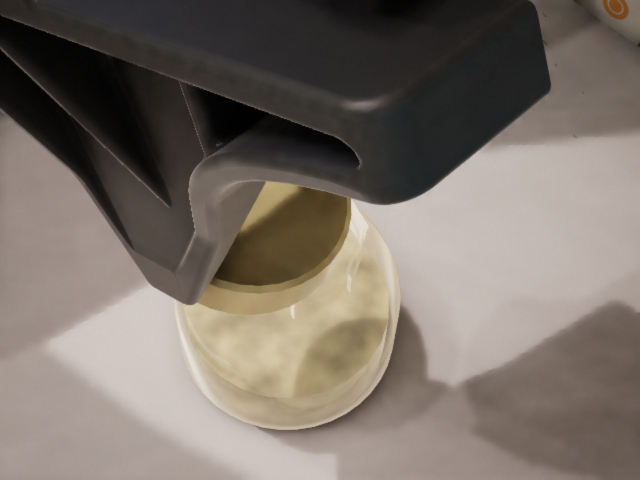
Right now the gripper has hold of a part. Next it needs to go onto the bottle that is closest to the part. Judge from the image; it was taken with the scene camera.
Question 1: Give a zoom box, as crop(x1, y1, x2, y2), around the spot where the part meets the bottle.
crop(40, 10, 430, 400)
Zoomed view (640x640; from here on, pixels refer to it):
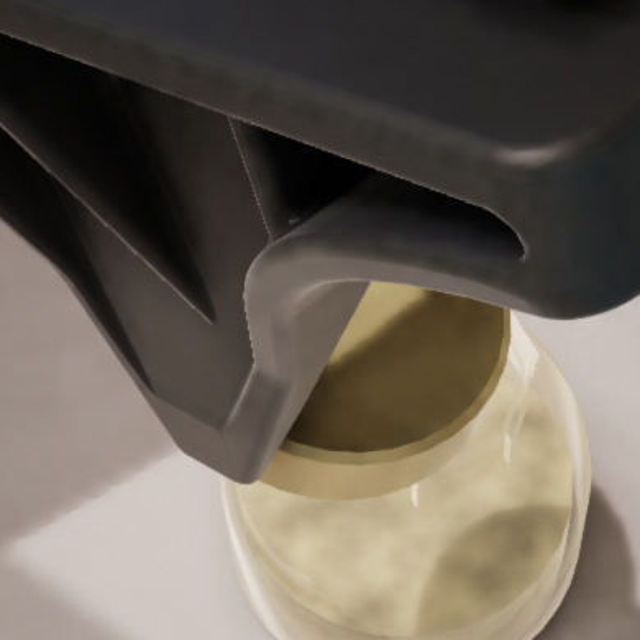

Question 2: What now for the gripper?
Tilt the part's top 10° to the left, pivoting on its bottom. Shift the part 8.4 mm to the right and 4.4 mm further from the camera. Then guide it straight on.
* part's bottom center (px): (331, 348)
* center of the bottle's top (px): (405, 365)
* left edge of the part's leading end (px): (164, 338)
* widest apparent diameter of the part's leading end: 333 px
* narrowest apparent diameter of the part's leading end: 288 px
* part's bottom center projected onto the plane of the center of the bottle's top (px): (334, 399)
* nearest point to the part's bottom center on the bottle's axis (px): (406, 312)
